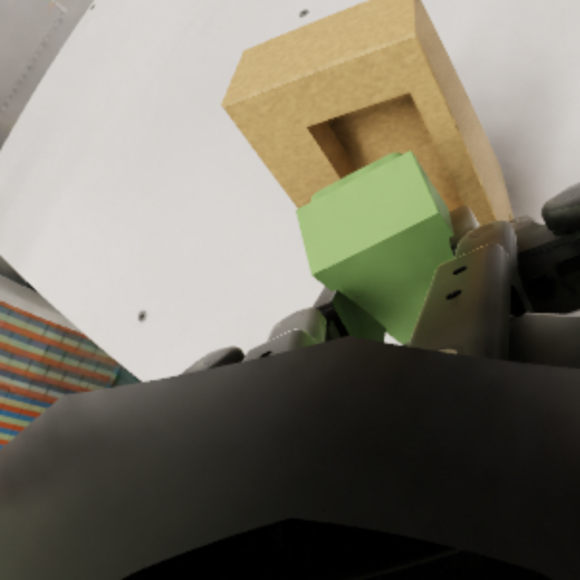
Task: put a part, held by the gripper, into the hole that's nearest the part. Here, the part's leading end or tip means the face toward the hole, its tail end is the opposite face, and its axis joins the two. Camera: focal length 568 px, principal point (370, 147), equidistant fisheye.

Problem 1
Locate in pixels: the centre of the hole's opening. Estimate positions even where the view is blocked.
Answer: (399, 185)
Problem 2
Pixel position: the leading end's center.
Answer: (395, 225)
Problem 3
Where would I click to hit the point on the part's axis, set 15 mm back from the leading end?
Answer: (411, 267)
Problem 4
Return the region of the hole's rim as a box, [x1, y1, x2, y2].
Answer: [306, 92, 477, 255]
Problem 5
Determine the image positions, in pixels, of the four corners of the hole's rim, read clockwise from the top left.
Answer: (306, 127), (409, 92), (477, 233), (391, 255)
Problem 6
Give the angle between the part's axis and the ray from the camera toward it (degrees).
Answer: 56
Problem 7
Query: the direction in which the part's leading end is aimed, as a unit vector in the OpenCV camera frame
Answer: [-0.27, -0.69, 0.67]
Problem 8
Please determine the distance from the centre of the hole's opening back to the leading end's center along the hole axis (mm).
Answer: 21.4
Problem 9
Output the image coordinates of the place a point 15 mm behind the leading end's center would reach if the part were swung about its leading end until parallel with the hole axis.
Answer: (394, 266)
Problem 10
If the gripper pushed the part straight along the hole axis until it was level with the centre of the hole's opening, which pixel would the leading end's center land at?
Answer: (396, 174)
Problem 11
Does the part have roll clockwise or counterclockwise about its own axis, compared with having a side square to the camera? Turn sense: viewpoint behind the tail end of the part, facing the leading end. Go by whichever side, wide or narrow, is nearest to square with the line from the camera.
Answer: Counterclockwise
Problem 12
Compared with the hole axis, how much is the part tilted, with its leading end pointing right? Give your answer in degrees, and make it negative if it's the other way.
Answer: -18
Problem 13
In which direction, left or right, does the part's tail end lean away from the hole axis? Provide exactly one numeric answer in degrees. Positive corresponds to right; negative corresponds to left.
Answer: +18
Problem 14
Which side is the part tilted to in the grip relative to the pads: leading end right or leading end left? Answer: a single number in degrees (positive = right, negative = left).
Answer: -1
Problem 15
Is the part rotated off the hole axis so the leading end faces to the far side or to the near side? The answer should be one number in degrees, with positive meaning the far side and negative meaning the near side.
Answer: -6
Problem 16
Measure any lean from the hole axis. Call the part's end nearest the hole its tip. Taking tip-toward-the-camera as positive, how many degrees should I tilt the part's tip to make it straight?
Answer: -6 degrees
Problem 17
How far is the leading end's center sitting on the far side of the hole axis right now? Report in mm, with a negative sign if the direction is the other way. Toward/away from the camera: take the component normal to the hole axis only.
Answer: -5.0
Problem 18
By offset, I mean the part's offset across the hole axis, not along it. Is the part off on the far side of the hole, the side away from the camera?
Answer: No
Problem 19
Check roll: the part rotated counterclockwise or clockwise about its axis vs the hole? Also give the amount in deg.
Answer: 1° counterclockwise
